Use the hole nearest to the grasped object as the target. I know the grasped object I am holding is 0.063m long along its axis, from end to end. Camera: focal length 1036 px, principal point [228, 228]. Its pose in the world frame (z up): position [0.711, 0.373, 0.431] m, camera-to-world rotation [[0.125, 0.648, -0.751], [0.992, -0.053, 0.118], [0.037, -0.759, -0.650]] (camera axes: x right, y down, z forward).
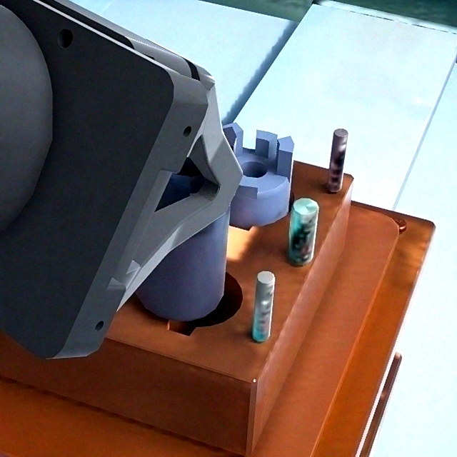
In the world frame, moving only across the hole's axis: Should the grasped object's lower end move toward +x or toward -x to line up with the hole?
+x
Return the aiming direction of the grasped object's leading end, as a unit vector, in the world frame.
[0.02, -0.03, -1.00]
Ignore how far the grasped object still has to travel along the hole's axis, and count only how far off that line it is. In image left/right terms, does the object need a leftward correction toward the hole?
No
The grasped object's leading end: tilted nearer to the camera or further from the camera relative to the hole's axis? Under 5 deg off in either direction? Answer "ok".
ok
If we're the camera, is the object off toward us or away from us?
away from us
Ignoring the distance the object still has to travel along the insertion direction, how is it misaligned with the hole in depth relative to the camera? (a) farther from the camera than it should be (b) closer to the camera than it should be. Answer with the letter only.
a
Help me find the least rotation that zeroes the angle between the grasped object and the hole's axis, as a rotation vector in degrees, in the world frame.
[2, 1, 0]
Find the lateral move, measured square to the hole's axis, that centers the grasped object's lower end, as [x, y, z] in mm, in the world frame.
[2.2, 5.9, 0.0]
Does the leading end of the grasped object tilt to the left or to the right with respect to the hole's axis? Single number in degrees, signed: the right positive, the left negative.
-1.4
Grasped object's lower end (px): [179, 292]
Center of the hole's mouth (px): [197, 299]
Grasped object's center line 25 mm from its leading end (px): [181, 234]
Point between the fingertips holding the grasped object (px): [195, 170]
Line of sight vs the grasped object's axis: 47.1 deg
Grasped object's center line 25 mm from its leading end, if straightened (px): [179, 235]
